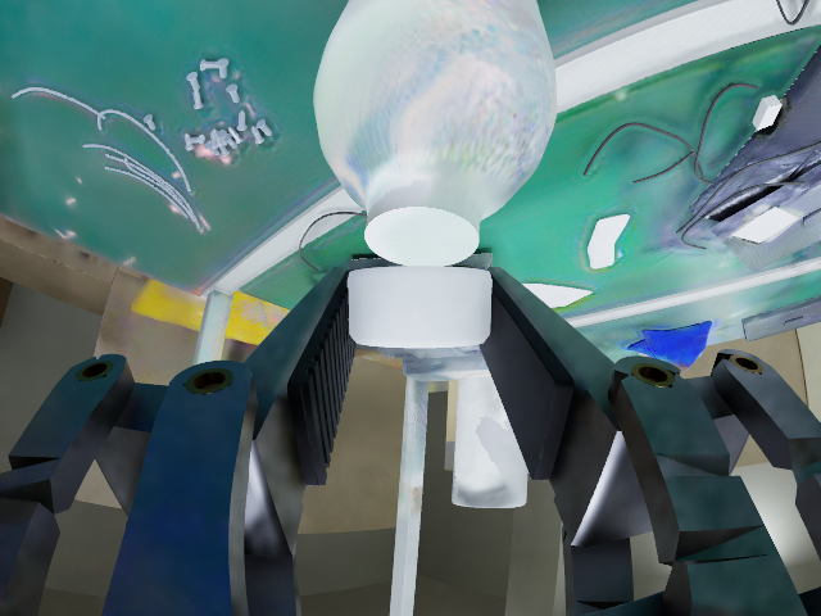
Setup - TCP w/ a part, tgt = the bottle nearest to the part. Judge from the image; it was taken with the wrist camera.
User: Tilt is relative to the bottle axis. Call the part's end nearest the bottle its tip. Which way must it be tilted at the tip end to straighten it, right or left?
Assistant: right
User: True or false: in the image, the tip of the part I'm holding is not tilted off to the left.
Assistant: False
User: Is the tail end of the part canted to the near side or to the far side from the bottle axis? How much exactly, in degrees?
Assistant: Far side, 22 deg
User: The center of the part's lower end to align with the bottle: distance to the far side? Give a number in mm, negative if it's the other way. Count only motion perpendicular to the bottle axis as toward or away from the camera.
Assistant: +0.2
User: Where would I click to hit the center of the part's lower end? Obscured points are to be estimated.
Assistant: x=419, y=273
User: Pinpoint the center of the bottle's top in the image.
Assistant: x=421, y=240
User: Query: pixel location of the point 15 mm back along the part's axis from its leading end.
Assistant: x=419, y=333
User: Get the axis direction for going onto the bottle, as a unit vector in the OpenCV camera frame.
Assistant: [0.06, -0.93, 0.37]
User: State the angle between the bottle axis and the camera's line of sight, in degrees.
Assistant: 58 deg
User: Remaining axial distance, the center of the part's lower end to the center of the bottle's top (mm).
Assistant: 9.7 mm
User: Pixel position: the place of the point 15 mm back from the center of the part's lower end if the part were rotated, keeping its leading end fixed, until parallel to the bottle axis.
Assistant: x=416, y=330
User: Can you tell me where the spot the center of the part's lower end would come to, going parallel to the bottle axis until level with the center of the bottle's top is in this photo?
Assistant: x=421, y=240
